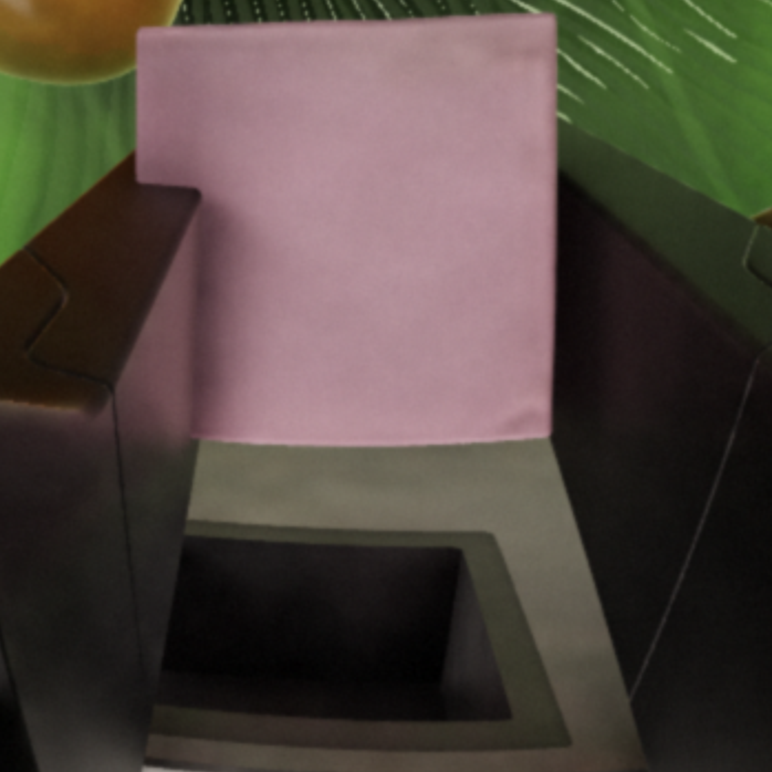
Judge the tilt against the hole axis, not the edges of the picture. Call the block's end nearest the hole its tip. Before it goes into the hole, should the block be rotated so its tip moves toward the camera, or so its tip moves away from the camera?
It should be rotated so its tip moves away from the camera.

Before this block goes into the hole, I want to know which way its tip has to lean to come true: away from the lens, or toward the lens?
Away from the lens

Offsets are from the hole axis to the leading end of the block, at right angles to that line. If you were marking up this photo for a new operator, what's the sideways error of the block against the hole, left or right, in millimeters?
Right, 2.8 mm

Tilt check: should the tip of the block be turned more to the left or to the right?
left

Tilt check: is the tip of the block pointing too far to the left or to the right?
right

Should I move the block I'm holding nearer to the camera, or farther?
I should move it nearer.
